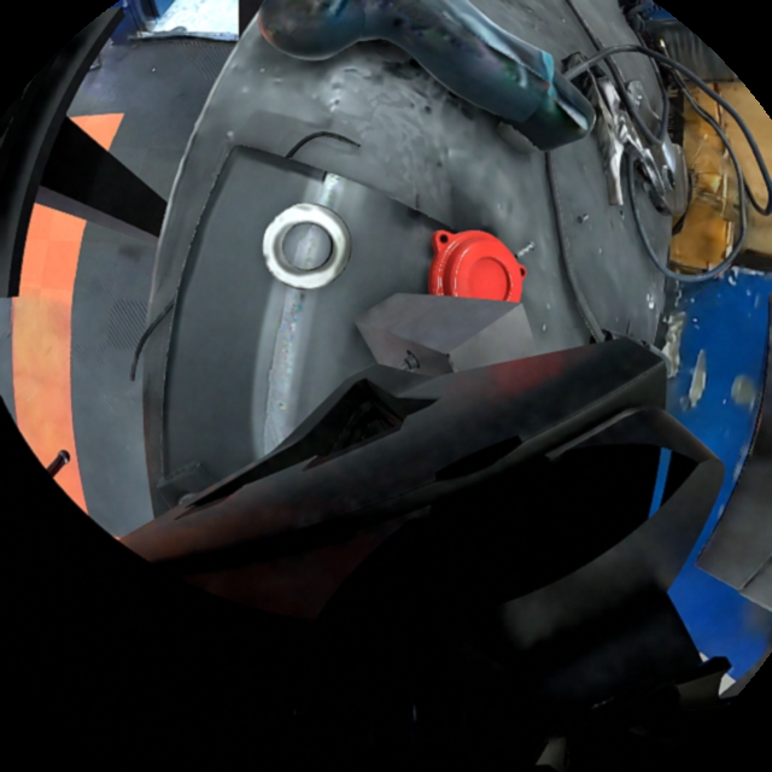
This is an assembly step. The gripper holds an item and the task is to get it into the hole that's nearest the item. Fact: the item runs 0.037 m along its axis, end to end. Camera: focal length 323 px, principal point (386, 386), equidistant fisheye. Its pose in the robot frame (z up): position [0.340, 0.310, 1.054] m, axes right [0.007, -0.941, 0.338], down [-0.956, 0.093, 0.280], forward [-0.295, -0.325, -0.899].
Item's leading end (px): (414, 359)
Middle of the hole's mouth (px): (413, 359)
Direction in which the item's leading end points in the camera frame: [0.83, -0.54, 0.13]
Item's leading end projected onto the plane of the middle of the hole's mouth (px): (419, 356)
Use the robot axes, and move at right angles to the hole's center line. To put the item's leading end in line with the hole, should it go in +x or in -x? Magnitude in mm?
-x, 2.4 mm
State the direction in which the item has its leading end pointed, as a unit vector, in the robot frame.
[0.49, -0.87, 0.01]
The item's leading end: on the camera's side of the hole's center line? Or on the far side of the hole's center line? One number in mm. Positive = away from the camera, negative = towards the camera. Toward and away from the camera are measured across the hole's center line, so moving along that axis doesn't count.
-7.9
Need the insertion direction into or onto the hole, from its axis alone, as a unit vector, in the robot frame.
[0.49, -0.87, 0.00]
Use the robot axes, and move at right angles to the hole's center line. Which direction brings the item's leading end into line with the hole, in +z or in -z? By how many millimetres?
-z, 7.4 mm
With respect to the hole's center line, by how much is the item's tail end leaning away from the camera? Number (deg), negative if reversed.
0
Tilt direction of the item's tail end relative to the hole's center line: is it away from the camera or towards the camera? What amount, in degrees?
0°
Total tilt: 1°
